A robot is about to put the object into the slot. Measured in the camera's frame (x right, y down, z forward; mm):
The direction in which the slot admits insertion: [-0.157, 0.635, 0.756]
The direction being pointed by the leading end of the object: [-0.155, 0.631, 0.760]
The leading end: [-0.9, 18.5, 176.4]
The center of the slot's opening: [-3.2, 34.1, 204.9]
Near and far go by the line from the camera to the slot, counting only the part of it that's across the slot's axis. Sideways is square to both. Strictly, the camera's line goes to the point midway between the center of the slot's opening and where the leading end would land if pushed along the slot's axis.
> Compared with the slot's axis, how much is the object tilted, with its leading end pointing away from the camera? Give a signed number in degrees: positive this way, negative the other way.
0

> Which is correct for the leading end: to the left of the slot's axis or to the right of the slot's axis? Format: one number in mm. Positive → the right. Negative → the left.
-1.1

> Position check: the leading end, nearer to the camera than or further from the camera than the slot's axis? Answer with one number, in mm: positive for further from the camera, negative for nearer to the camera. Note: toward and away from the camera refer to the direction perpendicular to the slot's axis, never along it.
-6.8
